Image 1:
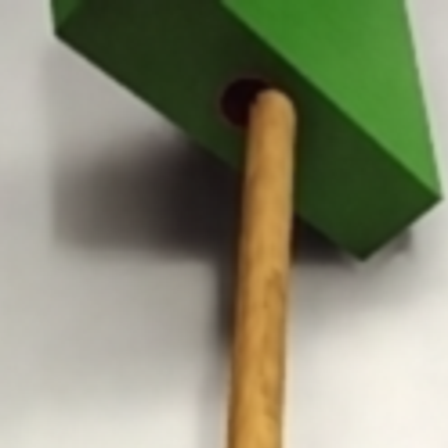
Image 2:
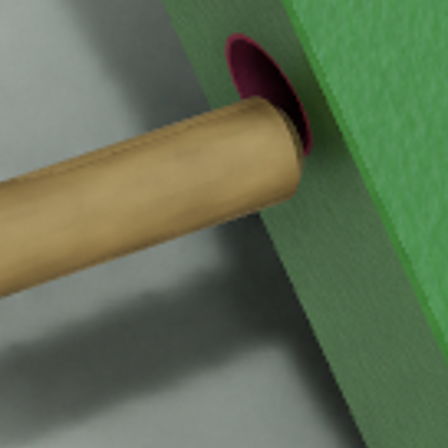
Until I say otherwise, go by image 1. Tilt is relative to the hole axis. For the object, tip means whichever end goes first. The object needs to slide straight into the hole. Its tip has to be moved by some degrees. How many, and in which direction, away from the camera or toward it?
11 degrees, toward the camera.

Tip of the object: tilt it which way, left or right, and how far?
8° to the left

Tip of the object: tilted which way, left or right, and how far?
8° to the right

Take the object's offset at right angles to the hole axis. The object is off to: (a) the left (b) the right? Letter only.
b
